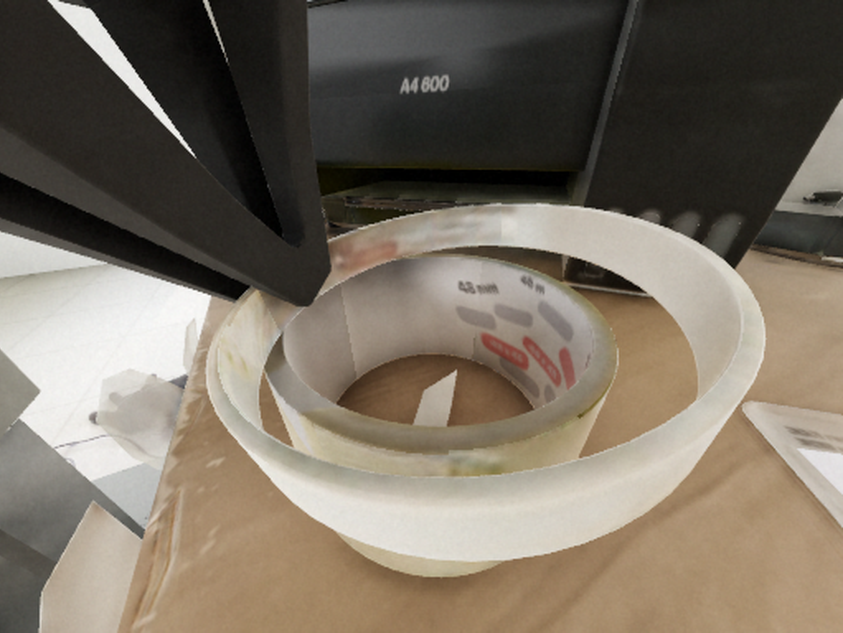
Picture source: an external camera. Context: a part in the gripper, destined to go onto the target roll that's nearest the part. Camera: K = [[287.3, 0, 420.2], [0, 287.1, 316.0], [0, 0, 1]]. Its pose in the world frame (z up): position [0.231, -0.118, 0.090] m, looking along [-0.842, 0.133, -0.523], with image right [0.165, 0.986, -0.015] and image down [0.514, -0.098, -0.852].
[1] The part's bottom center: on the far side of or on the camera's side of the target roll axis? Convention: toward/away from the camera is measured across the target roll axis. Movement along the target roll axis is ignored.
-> Camera's side
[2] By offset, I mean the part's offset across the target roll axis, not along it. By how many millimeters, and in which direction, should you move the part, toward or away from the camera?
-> 16.5 mm away from the camera
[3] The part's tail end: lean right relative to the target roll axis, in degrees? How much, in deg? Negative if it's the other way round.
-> -8
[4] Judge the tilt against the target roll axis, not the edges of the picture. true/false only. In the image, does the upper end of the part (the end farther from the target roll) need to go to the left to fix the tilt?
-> false
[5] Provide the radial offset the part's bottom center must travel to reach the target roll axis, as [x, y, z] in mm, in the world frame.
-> [-17.0, -0.2, 0.0]
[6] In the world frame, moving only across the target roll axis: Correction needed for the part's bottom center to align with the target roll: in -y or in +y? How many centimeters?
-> 0.02 cm -y
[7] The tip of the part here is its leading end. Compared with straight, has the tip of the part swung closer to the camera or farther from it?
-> farther
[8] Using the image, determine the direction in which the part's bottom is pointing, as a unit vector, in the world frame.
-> [-0.02, 0.14, -0.99]
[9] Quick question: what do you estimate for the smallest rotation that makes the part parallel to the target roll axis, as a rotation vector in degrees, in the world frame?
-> [-8, -1, 0]
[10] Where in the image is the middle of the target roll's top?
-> (434, 306)
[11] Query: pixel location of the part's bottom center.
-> (452, 316)
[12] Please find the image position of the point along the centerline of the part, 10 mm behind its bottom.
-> (447, 275)
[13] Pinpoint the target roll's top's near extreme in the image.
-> (423, 454)
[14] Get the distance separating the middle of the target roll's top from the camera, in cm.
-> 8.1 cm
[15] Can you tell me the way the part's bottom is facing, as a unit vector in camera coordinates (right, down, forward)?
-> [0.15, 0.82, 0.55]
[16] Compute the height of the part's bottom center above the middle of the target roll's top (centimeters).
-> 0.68
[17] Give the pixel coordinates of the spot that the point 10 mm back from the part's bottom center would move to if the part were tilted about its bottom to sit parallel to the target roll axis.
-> (454, 274)
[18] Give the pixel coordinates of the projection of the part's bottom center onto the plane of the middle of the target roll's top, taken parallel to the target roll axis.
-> (450, 341)
